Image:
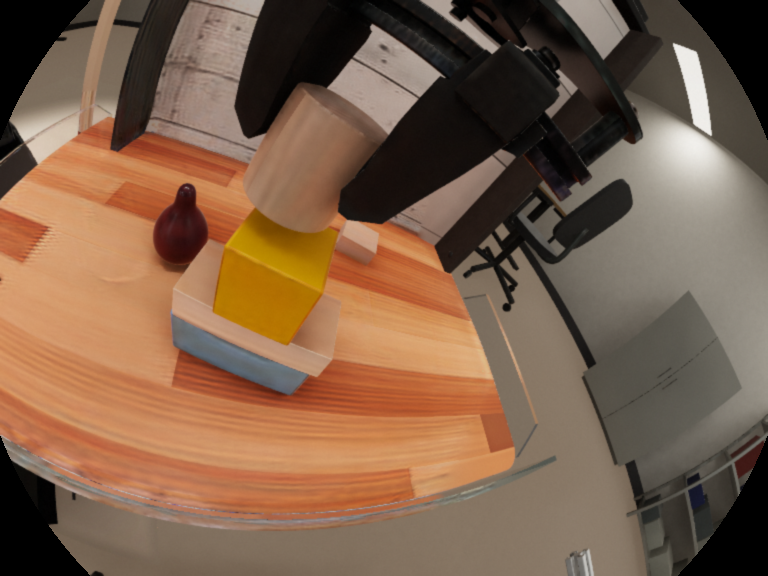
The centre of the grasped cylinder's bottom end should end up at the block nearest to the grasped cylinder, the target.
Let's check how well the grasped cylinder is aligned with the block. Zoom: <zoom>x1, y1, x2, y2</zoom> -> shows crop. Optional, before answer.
<zoom>110, 100, 410, 400</zoom>
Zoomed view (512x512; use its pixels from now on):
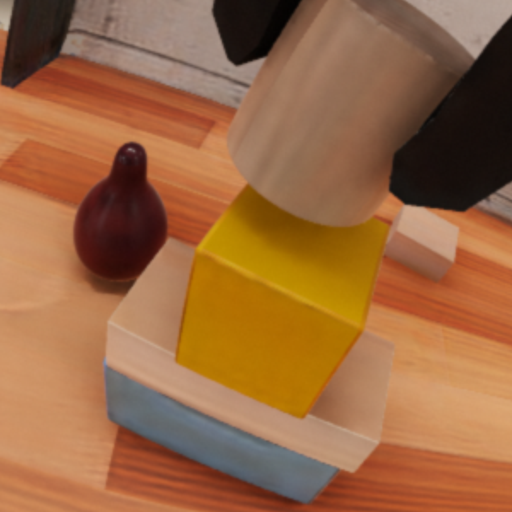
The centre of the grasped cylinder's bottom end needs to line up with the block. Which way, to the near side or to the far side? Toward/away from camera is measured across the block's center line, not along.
Near side
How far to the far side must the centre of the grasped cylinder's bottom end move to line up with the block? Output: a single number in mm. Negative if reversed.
-8
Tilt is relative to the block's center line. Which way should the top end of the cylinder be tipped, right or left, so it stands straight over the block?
It should be tipped left.
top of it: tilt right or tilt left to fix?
left
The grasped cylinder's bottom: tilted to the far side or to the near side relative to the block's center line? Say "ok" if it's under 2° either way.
ok
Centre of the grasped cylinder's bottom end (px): (304, 166)
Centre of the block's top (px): (307, 233)
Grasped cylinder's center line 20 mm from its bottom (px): (369, 71)
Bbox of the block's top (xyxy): [192, 159, 393, 331]
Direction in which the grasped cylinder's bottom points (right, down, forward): [-0.63, 0.57, 0.52]
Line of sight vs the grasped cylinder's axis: 60°
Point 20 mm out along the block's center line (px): (358, 135)
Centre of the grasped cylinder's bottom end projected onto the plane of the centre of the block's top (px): (290, 197)
